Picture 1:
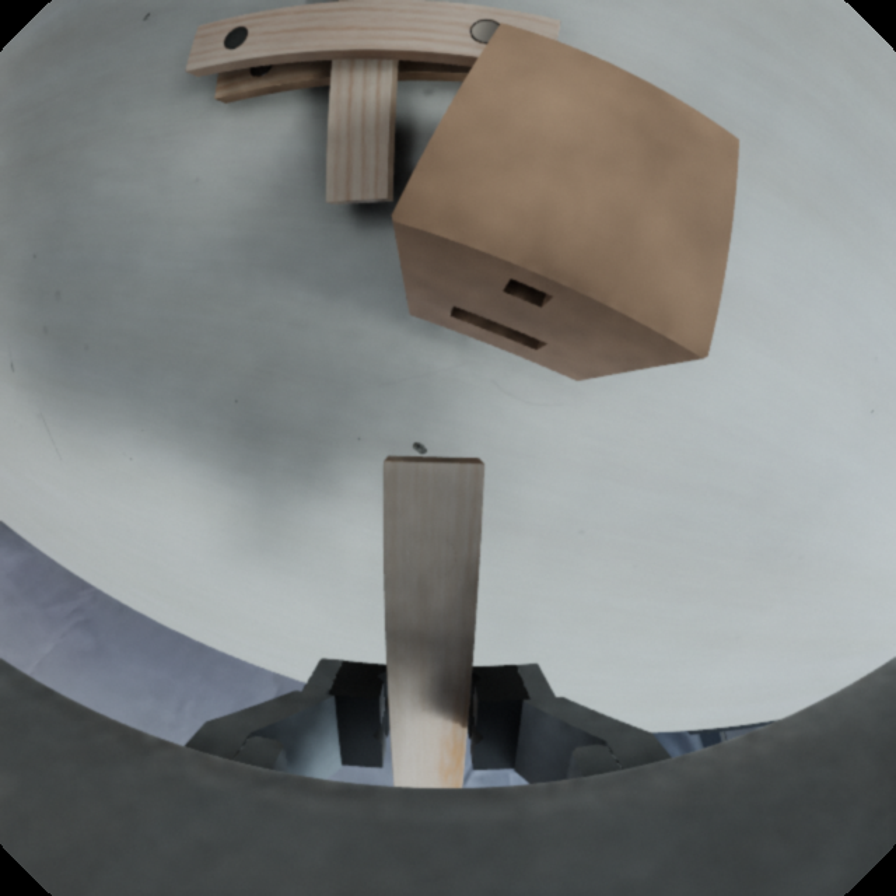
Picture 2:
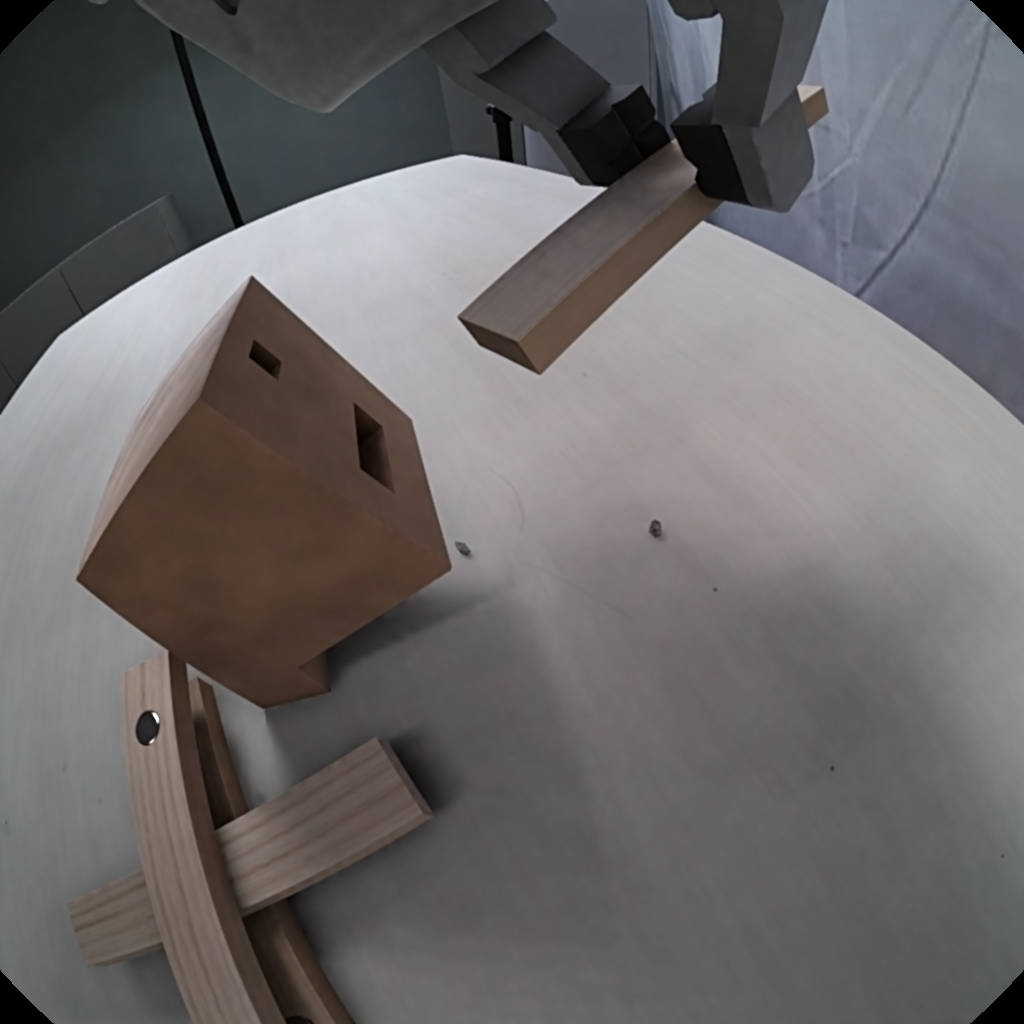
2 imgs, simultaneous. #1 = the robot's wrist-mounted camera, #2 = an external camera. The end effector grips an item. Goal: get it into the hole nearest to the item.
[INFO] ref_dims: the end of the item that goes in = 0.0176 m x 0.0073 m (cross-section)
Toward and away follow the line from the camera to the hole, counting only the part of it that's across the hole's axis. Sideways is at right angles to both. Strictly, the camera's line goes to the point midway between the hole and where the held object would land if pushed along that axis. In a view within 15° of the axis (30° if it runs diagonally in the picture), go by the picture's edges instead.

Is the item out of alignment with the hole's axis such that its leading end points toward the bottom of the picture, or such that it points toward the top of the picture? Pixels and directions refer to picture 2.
Down

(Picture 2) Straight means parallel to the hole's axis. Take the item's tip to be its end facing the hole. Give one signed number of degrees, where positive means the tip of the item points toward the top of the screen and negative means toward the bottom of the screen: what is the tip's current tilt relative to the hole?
-9

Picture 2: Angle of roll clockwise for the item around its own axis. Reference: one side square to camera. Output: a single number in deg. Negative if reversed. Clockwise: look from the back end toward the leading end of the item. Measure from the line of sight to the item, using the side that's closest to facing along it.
-33

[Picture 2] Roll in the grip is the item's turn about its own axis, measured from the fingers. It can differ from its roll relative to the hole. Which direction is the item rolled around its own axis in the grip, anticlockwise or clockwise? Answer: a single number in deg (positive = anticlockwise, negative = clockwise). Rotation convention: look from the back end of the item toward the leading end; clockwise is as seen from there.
-1

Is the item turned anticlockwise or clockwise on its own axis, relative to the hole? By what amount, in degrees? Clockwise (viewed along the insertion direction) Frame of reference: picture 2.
0 degrees

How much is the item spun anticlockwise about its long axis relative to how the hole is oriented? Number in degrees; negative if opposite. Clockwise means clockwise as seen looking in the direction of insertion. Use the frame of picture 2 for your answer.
0

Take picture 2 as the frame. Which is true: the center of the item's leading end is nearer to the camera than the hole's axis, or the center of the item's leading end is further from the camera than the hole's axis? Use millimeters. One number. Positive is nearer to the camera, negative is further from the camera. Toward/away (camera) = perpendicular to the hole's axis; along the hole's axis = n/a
4

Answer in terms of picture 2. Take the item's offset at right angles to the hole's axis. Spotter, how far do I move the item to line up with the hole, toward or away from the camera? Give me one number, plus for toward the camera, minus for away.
-4 mm

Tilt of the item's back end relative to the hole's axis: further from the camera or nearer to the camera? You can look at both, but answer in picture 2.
Further

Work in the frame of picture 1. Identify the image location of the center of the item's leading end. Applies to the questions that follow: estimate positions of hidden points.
(434, 459)

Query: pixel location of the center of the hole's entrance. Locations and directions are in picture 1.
(496, 328)

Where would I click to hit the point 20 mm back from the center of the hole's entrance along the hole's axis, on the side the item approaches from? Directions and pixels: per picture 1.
(460, 427)

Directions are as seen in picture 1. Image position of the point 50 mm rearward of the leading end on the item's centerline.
(428, 685)

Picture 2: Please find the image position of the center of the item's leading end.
(495, 344)

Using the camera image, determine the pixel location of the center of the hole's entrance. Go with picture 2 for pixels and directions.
(372, 445)

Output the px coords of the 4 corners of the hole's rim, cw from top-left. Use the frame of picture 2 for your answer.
(353, 401), (383, 426), (395, 494), (360, 468)

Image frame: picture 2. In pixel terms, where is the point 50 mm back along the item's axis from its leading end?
(683, 179)

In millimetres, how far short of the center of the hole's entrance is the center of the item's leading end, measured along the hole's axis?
27 mm

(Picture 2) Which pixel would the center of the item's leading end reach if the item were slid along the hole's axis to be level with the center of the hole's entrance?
(361, 445)

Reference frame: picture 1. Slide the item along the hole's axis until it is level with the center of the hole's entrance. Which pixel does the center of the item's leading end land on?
(486, 320)

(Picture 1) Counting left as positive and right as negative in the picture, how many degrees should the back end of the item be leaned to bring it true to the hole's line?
18°

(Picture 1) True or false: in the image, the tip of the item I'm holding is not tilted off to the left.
False
